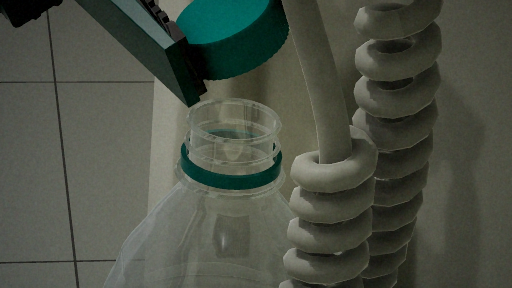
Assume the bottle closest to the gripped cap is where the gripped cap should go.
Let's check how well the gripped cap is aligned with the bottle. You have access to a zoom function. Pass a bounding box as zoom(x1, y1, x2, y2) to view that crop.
zoom(120, 0, 340, 220)
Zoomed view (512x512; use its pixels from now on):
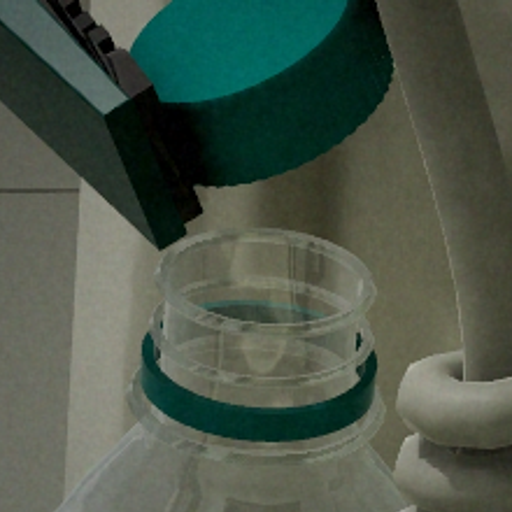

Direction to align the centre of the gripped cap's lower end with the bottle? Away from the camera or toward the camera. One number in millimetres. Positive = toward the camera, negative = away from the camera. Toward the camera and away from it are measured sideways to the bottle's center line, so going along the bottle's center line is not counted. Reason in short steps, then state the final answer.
Bottom at (273, 105), bottle at (266, 275)
Gap along the axis ≈ 21.9 mm
Pushed straight on, it lands at (260, 263)
Its miss has a component of 11.6 px away from the camera
Scale that way ≈ 3.64 px/mm
Offset = 11.6 / 3.64 = 3.2 mm
Final answer: 3.2

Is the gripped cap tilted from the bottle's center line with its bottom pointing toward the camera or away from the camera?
Away

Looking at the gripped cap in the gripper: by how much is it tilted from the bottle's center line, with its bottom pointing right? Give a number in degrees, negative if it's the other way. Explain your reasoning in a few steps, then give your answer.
Bottom at (273, 105)
10 mm back along its center line: (243, 40)
If it were straight, that would be at (279, 30)
The difference has a component of 35.5 px left
At about 8.22 px/mm, that's 35.5 / 8.22 = 4.3 mm
Its rear end leans asin(4.3 / 10) = 25° that way, so its bottom points right
Final answer: 25

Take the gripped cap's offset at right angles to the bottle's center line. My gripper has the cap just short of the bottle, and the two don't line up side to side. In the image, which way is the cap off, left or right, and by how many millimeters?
Left, 0.8 mm

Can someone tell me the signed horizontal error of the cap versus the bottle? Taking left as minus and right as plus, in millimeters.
-0.8 mm

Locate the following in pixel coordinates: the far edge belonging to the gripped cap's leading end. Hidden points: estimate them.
(271, 37)

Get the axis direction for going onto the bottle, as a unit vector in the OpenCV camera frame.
[-0.08, 0.88, 0.47]

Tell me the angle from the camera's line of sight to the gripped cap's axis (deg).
60°

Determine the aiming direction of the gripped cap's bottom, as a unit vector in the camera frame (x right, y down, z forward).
[0.37, 0.75, 0.55]
